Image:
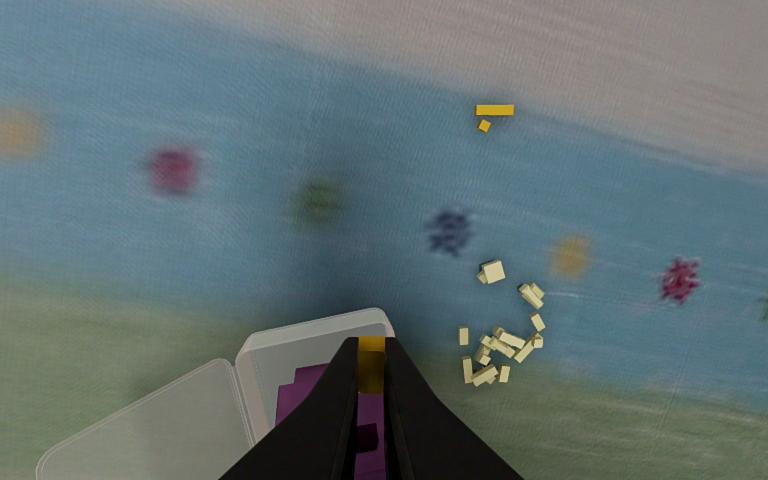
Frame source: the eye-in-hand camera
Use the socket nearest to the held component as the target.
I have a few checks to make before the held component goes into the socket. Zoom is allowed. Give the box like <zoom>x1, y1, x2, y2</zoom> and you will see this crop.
<zoom>240, 250, 470, 480</zoom>
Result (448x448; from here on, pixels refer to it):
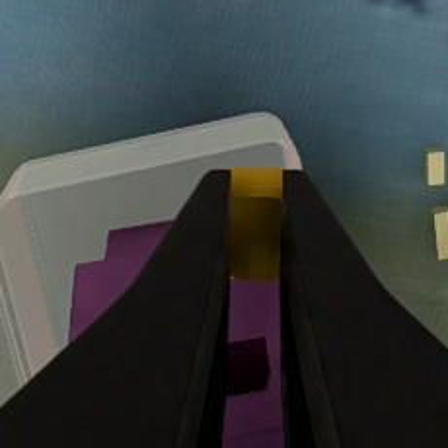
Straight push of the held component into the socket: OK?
No. Tilt the held component's back end 6 deg left, pivoting on its leading end. Turn it 8 deg counterclockwise, as seen from its back end. Shift the held component 6.0 mm left and 3.0 mm farther from the camera. Then push it straight in.
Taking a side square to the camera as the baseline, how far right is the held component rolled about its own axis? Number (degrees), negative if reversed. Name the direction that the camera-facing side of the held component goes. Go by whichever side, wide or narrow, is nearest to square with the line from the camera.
-1
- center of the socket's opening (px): [228, 368]
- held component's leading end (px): [255, 270]
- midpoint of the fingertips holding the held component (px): [255, 205]
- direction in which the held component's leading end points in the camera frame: [-0.03, 0.88, 0.48]
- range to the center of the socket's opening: 14.3 cm
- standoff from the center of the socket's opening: 23.1 mm
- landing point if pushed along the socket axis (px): [269, 378]
